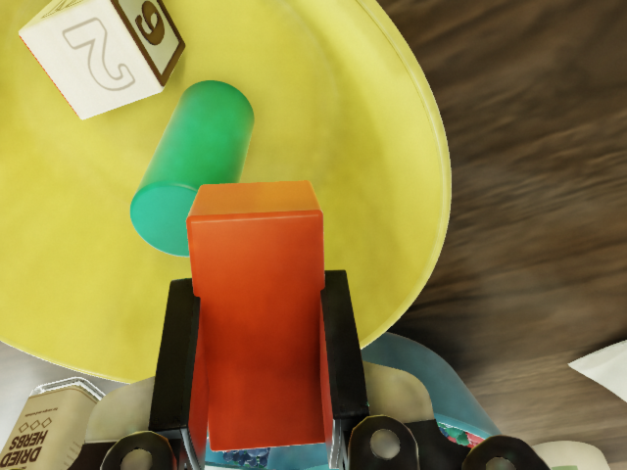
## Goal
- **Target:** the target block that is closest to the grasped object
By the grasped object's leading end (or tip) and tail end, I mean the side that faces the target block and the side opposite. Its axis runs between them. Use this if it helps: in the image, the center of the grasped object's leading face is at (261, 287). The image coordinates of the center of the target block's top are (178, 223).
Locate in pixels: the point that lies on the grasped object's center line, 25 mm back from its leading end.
(261, 331)
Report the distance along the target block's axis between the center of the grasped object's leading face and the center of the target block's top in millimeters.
14.8 mm
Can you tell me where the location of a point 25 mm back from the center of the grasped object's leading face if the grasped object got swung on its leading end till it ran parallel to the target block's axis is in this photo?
(248, 363)
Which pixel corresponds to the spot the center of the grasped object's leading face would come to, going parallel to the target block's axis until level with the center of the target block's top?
(268, 250)
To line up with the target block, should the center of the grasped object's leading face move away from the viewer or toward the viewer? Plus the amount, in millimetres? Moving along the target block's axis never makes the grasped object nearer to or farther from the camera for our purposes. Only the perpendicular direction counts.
toward, 1.5 mm
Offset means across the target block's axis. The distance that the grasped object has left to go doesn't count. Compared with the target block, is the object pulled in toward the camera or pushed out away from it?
Pushed out
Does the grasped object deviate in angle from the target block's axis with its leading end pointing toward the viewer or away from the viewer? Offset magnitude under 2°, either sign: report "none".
away
